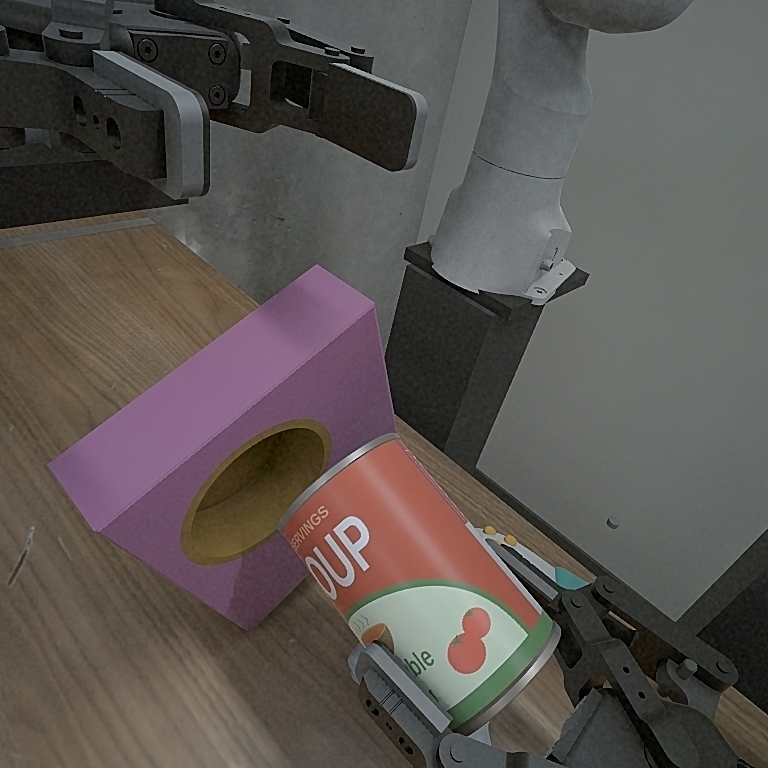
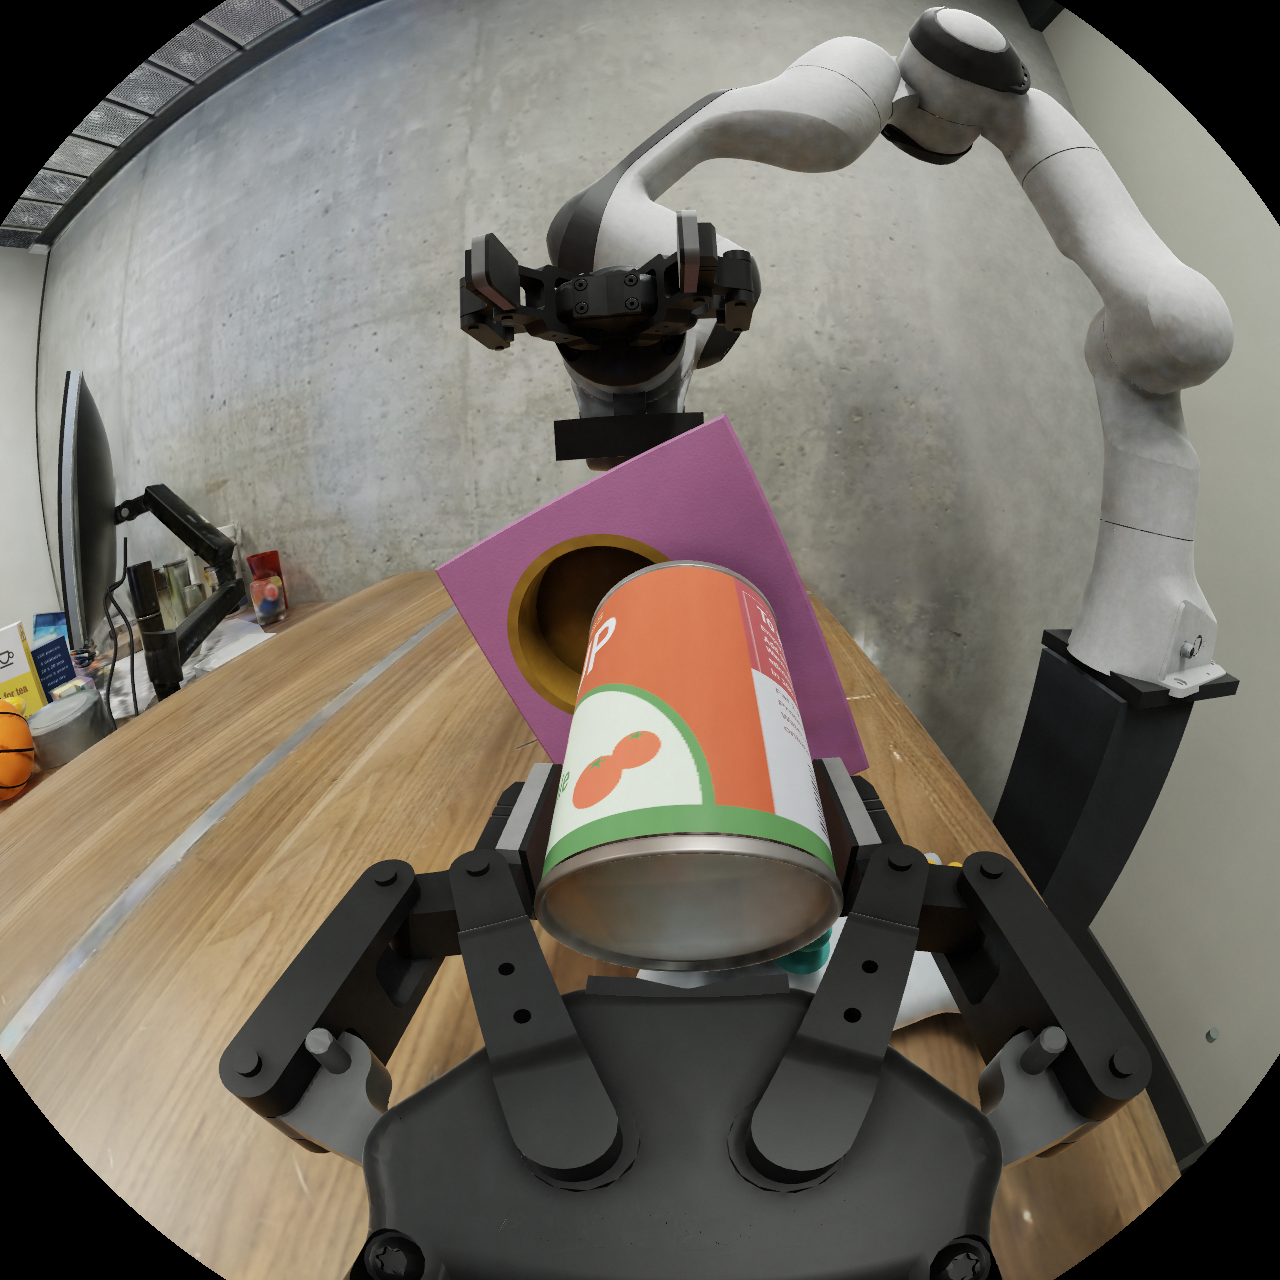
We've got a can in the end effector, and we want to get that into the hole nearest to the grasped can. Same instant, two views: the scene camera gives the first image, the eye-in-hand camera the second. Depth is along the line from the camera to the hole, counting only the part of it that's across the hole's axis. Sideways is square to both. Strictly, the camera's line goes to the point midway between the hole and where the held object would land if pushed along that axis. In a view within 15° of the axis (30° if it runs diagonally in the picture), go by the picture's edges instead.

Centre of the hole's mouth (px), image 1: (263, 493)
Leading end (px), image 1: (339, 481)
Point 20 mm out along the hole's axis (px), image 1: (293, 524)
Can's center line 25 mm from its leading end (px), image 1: (375, 527)
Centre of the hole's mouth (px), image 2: (603, 633)
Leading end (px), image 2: (684, 644)
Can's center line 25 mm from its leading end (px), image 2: (685, 692)
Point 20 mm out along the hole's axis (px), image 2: (595, 652)
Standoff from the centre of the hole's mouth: 14.4 mm
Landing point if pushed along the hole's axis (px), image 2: (683, 631)
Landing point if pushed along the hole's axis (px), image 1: (318, 462)
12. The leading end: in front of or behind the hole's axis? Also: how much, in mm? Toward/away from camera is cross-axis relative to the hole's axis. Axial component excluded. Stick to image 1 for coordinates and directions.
15.8 mm behind
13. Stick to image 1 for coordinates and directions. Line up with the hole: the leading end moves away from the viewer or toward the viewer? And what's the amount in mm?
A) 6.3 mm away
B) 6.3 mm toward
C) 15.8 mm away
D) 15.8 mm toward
D
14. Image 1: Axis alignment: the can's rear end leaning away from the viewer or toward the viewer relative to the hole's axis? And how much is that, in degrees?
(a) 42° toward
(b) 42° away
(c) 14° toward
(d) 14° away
d
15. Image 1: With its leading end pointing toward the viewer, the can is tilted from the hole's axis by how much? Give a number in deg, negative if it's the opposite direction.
14
